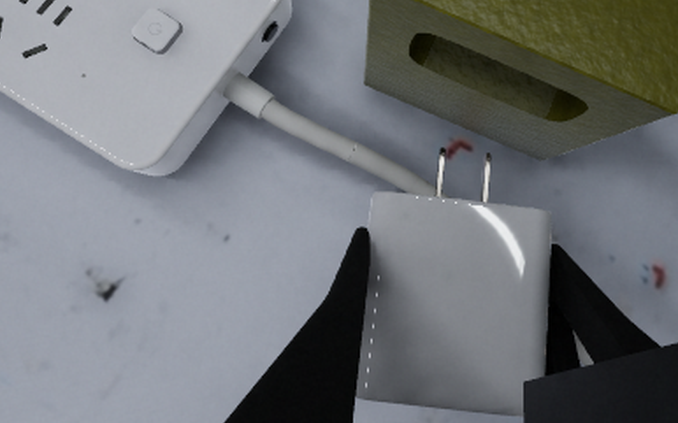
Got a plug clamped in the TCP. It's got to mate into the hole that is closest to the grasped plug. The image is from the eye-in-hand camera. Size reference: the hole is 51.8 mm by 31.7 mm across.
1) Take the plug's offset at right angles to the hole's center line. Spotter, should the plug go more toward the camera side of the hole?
Yes

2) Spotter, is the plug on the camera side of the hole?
No

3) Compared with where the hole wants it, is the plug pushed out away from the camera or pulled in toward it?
Pushed out

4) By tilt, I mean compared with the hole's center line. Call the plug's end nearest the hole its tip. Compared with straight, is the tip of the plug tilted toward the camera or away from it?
The tip is tilted 4° away from the camera.

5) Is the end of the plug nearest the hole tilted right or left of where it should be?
left

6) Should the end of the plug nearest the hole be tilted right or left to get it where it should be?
right

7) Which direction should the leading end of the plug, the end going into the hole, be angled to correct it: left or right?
right
